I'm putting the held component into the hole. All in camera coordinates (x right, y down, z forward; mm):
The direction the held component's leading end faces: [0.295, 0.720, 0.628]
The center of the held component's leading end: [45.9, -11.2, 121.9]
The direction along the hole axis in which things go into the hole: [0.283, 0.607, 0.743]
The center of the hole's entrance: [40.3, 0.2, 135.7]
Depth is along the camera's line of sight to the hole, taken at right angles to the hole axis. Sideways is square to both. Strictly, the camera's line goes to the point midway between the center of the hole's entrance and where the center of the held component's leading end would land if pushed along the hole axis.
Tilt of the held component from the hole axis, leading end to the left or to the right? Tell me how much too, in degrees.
2 degrees right
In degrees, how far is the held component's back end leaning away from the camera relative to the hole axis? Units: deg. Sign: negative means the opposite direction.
9
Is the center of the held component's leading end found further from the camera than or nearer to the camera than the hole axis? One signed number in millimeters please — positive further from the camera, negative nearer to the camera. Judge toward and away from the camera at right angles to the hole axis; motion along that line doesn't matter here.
1.8
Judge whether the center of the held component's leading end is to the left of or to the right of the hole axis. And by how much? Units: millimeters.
10.3 mm right
